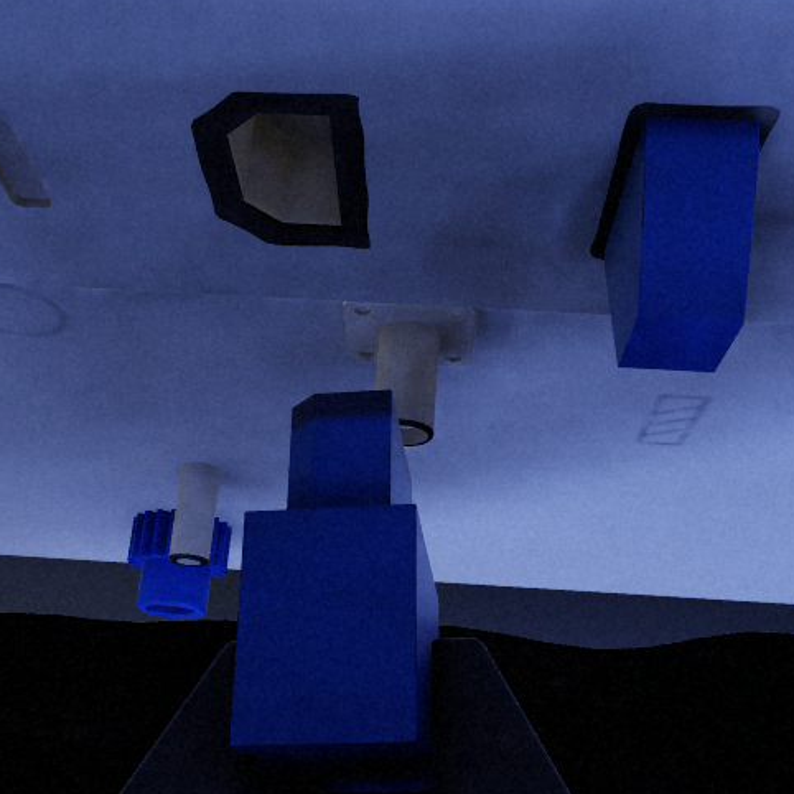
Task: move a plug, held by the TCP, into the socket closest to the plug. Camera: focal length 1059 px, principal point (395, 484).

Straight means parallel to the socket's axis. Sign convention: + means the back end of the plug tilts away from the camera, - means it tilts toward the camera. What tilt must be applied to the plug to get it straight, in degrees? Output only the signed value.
+5
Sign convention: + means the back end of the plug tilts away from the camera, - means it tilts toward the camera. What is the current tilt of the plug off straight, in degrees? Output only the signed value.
-5
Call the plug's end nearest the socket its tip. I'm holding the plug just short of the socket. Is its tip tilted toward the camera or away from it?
Away from the camera.
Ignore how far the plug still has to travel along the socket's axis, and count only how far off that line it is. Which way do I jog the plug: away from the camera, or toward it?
away
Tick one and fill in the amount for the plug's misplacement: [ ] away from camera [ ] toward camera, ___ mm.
Toward camera, 6.2 mm
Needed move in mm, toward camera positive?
-6.2 mm
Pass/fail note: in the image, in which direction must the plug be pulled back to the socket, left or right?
Left
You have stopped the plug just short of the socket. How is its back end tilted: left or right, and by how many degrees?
Right, 3°
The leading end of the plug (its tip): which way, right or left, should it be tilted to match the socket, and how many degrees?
Right, 3°
